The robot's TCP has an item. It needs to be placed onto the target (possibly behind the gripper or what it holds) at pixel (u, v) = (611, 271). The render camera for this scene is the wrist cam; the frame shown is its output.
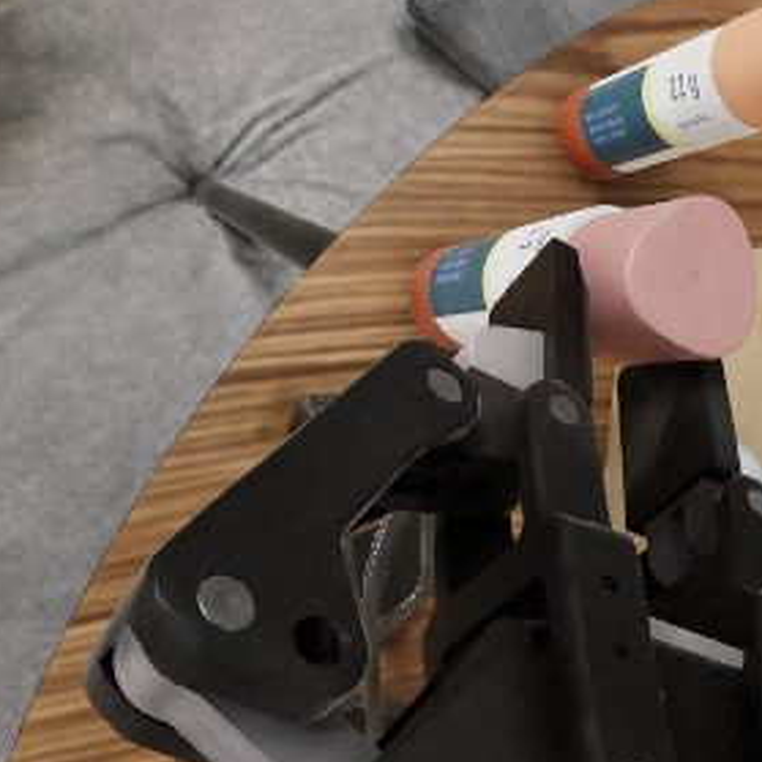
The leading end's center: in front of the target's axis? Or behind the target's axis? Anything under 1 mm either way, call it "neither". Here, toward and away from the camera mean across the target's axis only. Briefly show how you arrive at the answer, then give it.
Leading end at (620, 289), target at (611, 271)
Gap along the axis ≈ 18.9 mm
Pushed straight on, it lands at (568, 296)
Its miss has a component of 45.6 px toward the viewer
Scale that way ≈ 4.32 px/mm
Offset = 45.6 / 4.32 = 10.6 mm
So: In front
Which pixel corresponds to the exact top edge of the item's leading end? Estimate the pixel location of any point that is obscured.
(608, 213)
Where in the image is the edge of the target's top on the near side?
(553, 280)
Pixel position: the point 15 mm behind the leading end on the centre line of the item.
(667, 281)
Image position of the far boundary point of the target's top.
(665, 263)
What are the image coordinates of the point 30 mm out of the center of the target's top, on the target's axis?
(699, 257)
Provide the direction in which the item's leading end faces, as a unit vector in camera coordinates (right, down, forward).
[-0.52, 0.08, 0.85]
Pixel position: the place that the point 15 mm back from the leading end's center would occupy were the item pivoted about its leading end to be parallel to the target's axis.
(667, 282)
